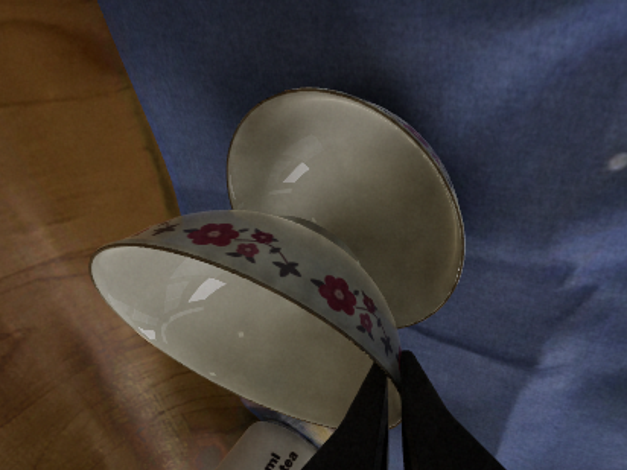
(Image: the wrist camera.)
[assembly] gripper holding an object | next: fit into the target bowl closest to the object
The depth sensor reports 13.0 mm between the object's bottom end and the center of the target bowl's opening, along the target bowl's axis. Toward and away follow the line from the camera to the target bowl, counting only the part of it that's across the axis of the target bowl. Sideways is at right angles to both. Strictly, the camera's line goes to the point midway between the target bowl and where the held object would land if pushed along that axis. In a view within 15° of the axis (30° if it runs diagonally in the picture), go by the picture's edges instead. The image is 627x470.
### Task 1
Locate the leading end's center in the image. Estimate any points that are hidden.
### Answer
(308, 258)
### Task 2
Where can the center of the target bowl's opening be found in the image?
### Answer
(334, 229)
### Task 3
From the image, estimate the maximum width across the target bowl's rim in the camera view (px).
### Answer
264
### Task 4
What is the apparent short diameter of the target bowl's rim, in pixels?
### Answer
190
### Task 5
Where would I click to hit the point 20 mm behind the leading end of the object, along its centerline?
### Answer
(279, 307)
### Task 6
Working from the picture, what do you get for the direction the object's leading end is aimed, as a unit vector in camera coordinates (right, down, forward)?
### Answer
[0.33, -0.75, 0.57]
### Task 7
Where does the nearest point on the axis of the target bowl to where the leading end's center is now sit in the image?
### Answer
(313, 249)
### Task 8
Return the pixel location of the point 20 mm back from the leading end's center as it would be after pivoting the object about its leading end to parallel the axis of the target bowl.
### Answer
(270, 294)
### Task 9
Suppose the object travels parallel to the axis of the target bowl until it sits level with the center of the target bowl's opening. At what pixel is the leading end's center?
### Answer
(328, 238)
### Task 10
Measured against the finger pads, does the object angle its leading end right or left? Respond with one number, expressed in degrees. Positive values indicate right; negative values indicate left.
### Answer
19
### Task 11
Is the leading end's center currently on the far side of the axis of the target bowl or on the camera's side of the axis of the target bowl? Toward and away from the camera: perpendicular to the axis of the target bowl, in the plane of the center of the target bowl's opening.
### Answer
far side
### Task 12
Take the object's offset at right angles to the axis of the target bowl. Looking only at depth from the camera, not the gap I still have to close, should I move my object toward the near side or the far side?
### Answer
Toward the near side.
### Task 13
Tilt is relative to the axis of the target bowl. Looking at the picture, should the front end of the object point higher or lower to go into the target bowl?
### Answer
lower
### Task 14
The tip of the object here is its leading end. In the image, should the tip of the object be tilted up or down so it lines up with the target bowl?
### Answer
down
